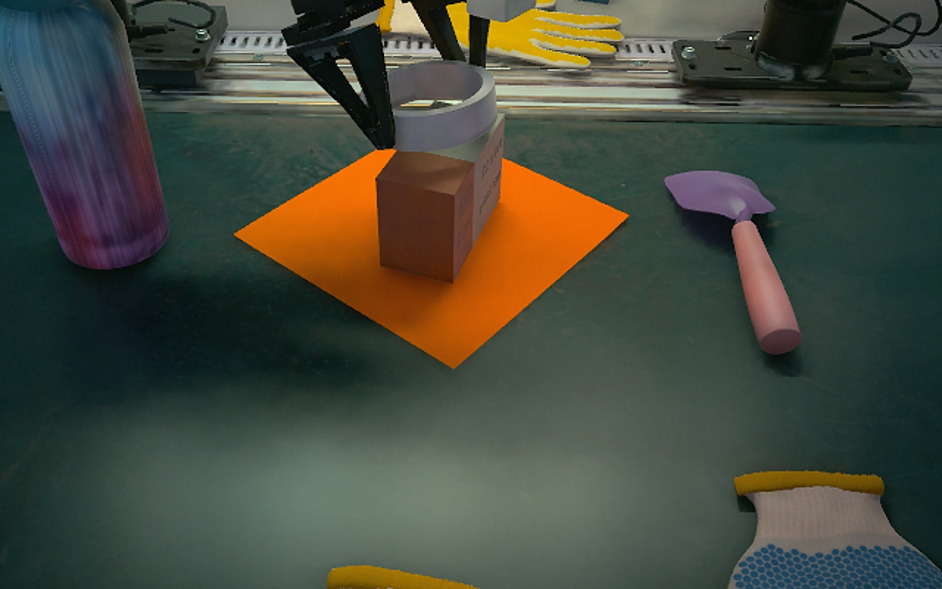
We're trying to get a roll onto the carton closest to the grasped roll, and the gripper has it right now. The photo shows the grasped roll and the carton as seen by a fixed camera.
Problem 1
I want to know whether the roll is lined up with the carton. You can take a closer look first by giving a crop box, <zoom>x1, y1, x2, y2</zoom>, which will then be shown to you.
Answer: <zoom>300, 20, 550, 270</zoom>
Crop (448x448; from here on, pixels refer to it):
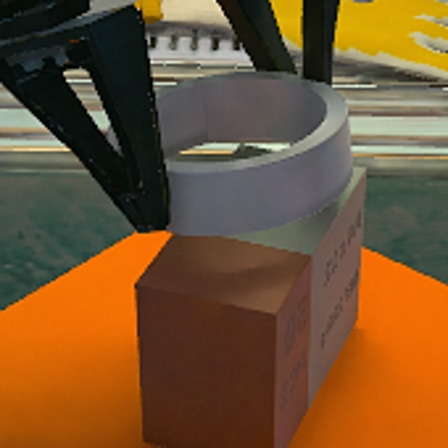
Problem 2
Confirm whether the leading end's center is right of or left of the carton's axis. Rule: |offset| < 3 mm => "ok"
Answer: left
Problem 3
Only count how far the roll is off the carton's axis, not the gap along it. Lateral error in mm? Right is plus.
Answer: -8 mm
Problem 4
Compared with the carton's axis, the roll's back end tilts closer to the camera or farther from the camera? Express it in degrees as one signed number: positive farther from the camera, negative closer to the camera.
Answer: 5
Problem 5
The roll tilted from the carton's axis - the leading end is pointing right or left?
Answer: right
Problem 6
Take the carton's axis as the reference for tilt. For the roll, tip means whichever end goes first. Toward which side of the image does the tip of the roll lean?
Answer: Right
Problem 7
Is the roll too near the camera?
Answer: No
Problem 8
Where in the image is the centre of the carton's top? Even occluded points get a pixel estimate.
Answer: (256, 222)
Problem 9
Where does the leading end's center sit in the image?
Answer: (234, 180)
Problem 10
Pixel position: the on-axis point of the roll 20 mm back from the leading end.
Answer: (228, 129)
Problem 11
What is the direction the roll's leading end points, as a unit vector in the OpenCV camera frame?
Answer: [0.09, 0.80, 0.59]
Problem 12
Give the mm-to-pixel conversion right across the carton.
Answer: 2.8
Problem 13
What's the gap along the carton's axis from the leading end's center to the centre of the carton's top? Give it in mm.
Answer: 9 mm
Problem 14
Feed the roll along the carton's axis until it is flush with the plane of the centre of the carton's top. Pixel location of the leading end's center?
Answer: (235, 201)
